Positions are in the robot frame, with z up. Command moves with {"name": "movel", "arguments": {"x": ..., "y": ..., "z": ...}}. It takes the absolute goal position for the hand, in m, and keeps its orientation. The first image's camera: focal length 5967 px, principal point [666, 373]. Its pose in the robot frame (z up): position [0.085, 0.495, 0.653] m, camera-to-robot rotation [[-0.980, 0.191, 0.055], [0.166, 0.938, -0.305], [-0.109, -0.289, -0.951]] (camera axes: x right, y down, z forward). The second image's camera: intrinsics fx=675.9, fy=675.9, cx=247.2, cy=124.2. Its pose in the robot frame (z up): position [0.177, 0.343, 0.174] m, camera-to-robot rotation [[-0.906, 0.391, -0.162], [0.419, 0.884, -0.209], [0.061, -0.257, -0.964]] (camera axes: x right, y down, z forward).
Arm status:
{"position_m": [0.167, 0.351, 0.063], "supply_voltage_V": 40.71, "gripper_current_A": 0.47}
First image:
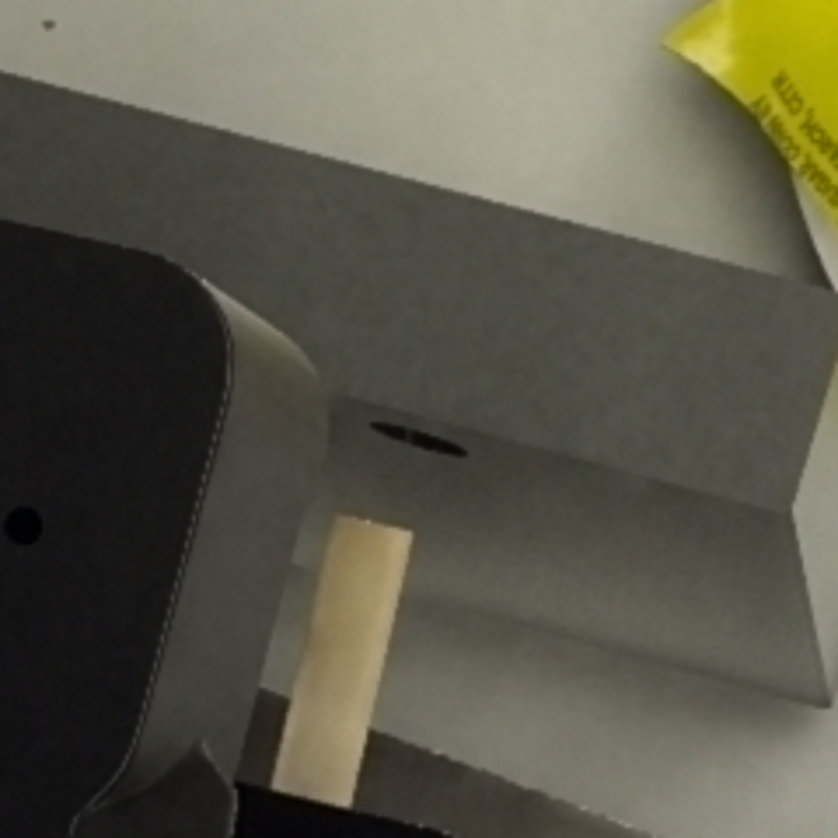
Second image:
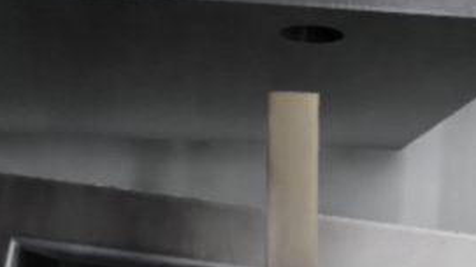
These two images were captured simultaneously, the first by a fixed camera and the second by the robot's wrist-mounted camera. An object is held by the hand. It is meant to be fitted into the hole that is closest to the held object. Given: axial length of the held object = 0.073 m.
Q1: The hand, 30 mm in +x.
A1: {"name": "movel", "arguments": {"x": 0.197, "y": 0.351, "z": 0.063}}
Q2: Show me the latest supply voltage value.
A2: 40.71 V
